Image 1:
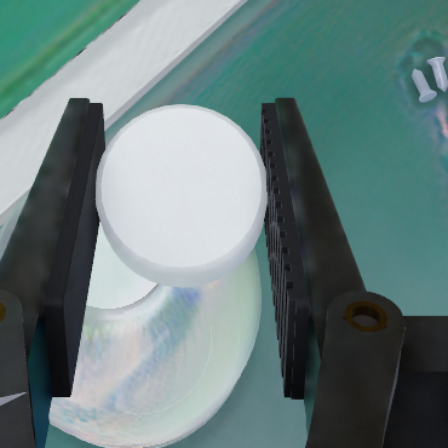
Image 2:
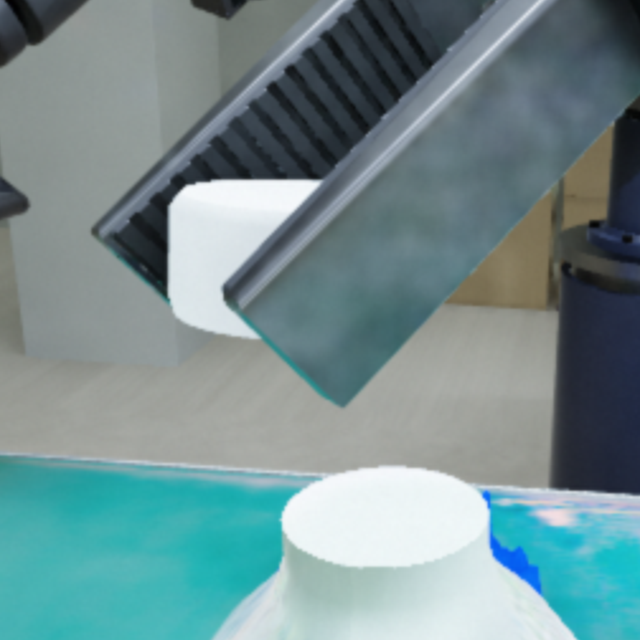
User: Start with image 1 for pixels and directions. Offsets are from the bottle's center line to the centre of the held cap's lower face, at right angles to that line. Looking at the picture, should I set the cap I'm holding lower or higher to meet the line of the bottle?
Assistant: lower
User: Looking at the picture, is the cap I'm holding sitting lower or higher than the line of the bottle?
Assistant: higher
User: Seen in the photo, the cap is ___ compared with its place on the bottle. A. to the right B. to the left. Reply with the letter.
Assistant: A
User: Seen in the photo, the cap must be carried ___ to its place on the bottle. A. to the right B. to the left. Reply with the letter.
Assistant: B
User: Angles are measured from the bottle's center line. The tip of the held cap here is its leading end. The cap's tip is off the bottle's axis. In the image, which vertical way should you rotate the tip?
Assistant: Down
